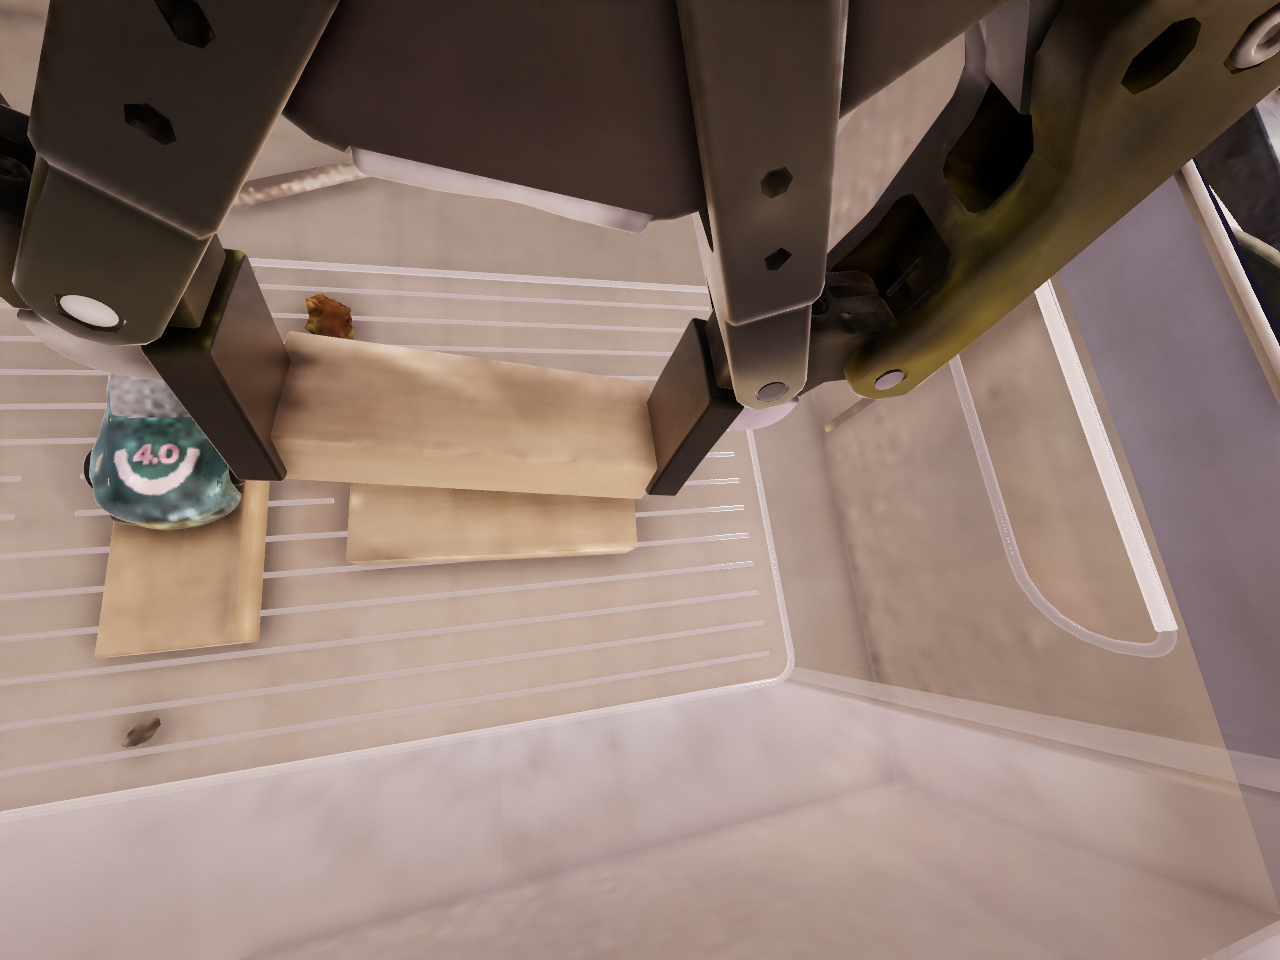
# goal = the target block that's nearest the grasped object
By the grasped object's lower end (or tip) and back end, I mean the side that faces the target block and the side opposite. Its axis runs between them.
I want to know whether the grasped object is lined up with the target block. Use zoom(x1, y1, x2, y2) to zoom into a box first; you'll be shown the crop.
zoom(160, 180, 770, 790)
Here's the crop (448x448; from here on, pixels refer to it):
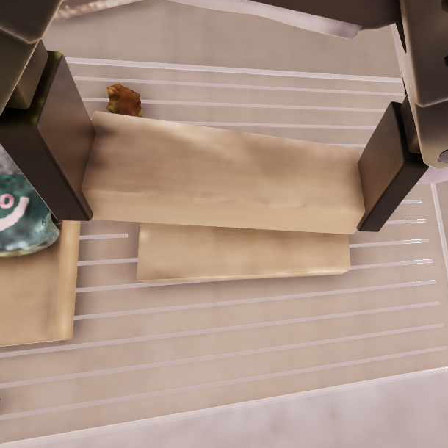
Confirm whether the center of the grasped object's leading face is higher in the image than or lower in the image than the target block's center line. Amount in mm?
Higher, 10.1 mm
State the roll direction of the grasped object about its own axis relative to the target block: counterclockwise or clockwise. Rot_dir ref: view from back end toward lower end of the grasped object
Clockwise
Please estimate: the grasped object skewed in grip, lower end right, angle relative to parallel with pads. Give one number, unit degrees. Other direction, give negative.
-2
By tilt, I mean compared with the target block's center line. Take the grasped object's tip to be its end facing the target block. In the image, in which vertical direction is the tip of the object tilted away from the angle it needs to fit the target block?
Down
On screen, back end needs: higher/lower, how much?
Lower, 16°
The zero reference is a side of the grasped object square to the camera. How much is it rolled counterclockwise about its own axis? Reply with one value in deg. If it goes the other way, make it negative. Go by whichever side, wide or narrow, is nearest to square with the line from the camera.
5
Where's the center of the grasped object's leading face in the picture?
(236, 193)
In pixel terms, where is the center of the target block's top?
(250, 241)
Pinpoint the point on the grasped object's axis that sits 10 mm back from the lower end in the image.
(239, 174)
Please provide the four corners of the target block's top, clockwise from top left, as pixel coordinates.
(141, 208), (346, 209), (350, 272), (135, 281)
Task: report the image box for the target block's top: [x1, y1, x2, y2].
[135, 208, 350, 281]
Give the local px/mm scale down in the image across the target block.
2.6
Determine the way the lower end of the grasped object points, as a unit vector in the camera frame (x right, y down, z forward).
[-0.33, 0.50, 0.80]
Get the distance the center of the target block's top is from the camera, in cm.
14.5 cm
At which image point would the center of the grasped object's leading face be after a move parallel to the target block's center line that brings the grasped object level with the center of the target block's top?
(239, 214)
